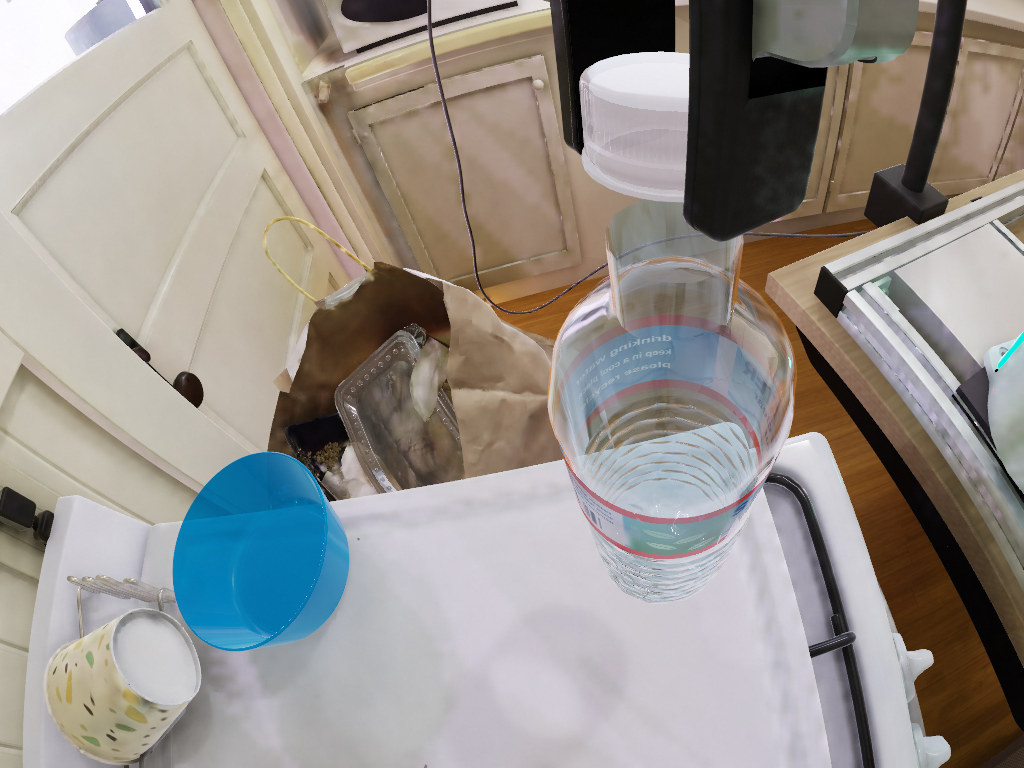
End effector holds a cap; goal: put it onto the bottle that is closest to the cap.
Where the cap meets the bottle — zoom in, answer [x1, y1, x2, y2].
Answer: [500, 0, 870, 370]
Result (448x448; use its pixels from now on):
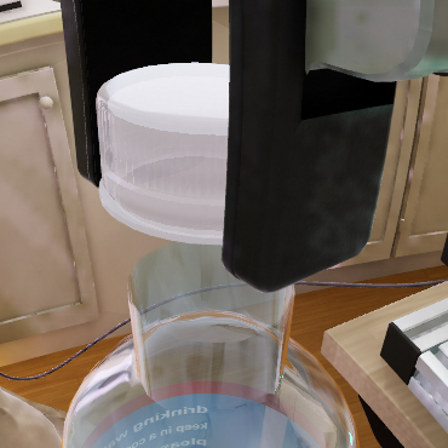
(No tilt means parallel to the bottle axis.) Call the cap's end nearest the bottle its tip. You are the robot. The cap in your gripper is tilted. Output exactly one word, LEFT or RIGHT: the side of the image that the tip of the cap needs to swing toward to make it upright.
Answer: RIGHT
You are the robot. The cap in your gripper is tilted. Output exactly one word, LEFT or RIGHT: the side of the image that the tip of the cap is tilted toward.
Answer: LEFT
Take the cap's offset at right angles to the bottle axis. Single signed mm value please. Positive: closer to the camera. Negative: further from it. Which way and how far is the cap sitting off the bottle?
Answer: -4
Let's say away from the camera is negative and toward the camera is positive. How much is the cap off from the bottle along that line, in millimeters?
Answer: -4 mm
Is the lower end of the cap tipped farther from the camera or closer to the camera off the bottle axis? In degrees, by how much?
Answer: Closer, 5 deg
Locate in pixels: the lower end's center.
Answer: [204, 191]
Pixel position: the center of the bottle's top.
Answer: [210, 283]
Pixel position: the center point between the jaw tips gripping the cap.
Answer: [216, 208]
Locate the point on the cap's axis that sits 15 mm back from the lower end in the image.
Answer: [203, 86]
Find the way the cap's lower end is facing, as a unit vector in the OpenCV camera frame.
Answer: [0.16, 0.61, 0.77]
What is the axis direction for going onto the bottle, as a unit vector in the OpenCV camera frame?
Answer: [0.24, 0.55, 0.80]
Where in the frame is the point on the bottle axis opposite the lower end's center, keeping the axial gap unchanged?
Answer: [207, 204]
